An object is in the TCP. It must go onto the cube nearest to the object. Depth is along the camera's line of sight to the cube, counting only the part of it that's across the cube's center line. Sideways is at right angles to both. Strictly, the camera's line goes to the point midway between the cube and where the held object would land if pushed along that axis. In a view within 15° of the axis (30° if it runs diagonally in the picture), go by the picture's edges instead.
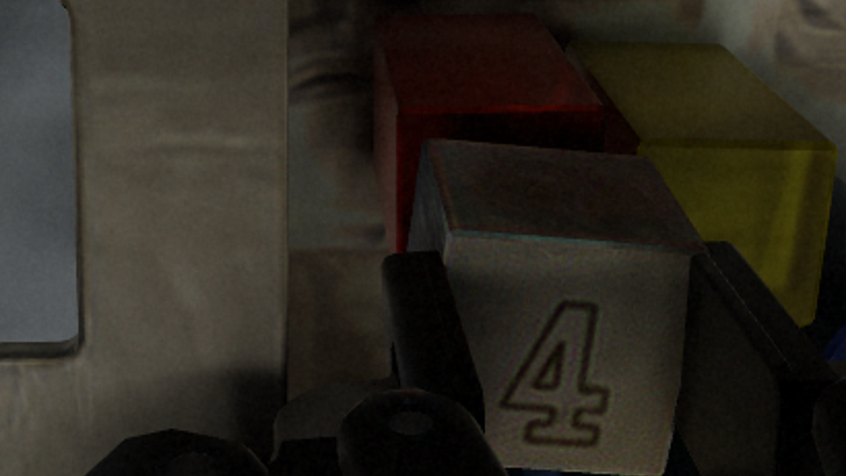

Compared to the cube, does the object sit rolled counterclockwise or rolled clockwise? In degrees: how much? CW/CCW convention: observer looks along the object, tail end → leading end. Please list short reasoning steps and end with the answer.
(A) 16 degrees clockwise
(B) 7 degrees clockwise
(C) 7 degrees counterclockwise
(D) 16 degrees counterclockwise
Across its leading end, its midline runs from (407, 241) to (630, 259)
Matched to the cube, that would run from (406, 253) to (632, 247)
So it's rolled about 7° clockwise
=> B
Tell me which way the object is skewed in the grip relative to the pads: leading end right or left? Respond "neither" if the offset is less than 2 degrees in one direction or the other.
neither
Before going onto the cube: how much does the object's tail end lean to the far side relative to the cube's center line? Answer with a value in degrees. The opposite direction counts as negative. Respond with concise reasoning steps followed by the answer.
Leading end at (519, 250)
20 mm back along its center line: (548, 325)
If it were straight, that would be at (545, 315)
The difference has a component of 10.8 px to the far side
At about 7.84 px/mm, that's 10.8 / 7.84 = 1.4 mm
Its tail end leans asin(1.4 / 20) = 4° that way, so its leading end points to the near side
=> 4
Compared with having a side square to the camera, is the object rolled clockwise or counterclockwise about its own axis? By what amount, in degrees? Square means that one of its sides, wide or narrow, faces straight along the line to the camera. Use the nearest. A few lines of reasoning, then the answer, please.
Across its leading end, its midline runs from (407, 241) to (630, 259)
Square to the camera, that would run from (413, 289) to (627, 210)
So it's rolled about 27° clockwise
=> 27 degrees clockwise
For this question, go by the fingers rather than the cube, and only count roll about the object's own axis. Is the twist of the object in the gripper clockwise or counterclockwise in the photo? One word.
clockwise
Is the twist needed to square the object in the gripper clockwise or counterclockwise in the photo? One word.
counterclockwise
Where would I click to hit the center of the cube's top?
(500, 205)
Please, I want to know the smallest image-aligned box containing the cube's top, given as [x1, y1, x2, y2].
[396, 104, 607, 303]
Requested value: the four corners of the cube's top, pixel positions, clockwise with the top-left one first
(396, 108), (607, 104), (599, 298), (396, 303)
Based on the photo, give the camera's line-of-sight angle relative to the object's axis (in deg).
28
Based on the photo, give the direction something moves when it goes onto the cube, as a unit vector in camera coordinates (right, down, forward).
[-0.02, -0.29, 0.96]
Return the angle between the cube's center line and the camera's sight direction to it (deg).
22
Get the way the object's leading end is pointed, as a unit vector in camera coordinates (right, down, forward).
[-0.04, -0.36, 0.93]
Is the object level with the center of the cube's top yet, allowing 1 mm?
No
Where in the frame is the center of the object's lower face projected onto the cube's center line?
(517, 251)
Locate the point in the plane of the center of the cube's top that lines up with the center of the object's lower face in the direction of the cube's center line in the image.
(501, 205)
